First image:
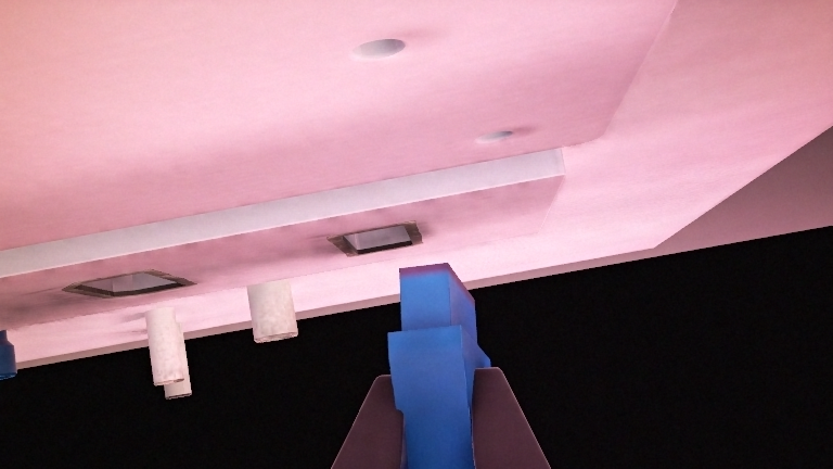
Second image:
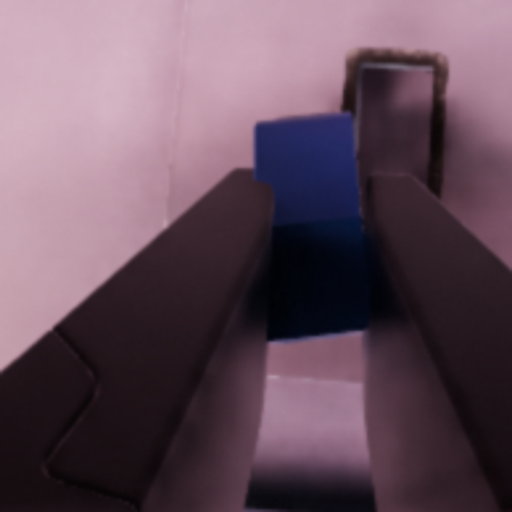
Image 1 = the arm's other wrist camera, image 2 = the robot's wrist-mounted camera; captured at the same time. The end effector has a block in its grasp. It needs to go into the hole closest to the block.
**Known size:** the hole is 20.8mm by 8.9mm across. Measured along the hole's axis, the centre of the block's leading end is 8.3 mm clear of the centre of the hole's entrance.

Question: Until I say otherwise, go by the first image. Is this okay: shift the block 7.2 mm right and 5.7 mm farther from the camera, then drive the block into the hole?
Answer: Not yet. That move goes the wrong way. Swing the block's back end 7.2° right and 12.0° farther from the camera, pivoting on its leading end. Twist it 9.4° clockwise, as seen from its back end. Move the block 7.2 mm left and 5.7 mm farther from the camera. Then slide it straight in.

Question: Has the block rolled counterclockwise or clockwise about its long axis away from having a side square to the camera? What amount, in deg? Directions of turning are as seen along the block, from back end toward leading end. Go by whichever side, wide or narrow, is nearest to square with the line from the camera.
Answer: Counterclockwise, 11.9°

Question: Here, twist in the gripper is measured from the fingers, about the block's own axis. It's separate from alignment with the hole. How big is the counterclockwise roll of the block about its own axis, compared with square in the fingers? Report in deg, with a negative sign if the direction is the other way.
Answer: 8.2

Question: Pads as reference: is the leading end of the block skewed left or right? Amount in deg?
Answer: 0.0°
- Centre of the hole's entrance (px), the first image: [379, 240]
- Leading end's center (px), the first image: [438, 285]
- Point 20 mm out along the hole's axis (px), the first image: [403, 378]
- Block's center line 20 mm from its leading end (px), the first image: [446, 431]
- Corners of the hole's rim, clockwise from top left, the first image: [339, 236], [404, 224], [413, 244], [357, 254]
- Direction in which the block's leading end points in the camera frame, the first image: [-0.04, -0.94, 0.34]
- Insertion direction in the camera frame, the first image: [-0.17, -0.97, 0.14]
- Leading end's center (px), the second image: [314, 199]
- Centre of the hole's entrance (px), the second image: [390, 154]
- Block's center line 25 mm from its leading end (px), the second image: [313, 273]
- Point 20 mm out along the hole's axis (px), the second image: [382, 152]
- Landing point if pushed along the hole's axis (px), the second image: [321, 197]
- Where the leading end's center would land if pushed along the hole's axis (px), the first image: [428, 226]

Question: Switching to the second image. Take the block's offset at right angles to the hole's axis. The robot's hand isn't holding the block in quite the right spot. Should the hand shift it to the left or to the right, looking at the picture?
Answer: It should shift it to the right.

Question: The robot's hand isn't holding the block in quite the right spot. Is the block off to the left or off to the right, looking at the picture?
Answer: It's off to the left.
